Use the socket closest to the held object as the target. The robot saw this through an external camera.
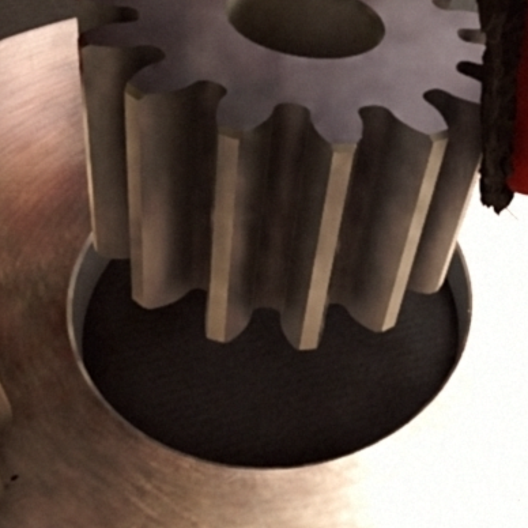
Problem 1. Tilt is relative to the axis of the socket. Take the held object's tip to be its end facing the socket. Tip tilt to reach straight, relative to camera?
5° away from the camera.
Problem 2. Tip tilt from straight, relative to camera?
5° toward the camera.
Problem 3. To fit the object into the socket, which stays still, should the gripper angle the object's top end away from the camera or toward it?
Angle the top end 5 degrees toward the camera.
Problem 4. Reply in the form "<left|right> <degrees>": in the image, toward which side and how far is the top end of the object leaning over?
right 4
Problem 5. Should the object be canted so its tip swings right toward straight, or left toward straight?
Right
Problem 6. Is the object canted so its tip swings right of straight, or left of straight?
Left
